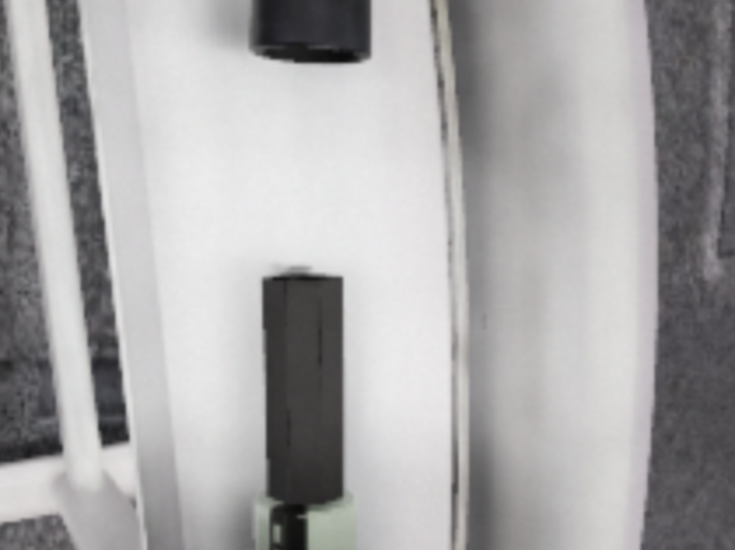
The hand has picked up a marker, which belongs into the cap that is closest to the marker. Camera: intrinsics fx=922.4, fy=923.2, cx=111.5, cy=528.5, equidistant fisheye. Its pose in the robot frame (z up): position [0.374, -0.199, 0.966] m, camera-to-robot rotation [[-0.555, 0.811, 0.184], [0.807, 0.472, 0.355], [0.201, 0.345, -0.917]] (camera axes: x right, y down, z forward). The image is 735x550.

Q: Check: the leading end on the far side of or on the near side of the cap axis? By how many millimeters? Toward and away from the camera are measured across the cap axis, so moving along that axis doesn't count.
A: Unclear from this view: probably between 3.0 mm to the near side and 12.0 mm to the far side. I'd look again from closer, or from another side.
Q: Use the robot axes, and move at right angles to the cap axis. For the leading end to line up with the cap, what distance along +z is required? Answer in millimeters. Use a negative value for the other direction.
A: 1.9
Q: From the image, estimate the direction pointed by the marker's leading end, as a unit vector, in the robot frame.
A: [-0.79, -0.62, -0.04]
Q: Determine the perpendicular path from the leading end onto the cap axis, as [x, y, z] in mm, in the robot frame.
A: [0.4, -0.6, 1.9]
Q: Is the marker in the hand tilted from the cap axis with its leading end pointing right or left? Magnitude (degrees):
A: left, 5°
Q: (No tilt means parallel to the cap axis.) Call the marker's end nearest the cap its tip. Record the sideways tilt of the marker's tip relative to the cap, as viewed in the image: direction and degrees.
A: Left, 5°
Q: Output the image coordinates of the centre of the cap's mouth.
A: (310, 55)
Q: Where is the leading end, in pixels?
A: (301, 277)
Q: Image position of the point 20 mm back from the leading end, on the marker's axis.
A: (305, 399)
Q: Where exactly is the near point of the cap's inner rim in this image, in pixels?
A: (310, 47)
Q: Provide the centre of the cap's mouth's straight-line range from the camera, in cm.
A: 14.9 cm
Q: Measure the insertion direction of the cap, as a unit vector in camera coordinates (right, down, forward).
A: [0.02, -0.94, -0.35]
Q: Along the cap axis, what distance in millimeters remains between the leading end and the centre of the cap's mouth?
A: 35.5 mm
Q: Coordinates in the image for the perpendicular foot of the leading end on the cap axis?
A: (302, 278)
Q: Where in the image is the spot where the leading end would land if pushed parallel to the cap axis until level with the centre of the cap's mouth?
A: (309, 57)
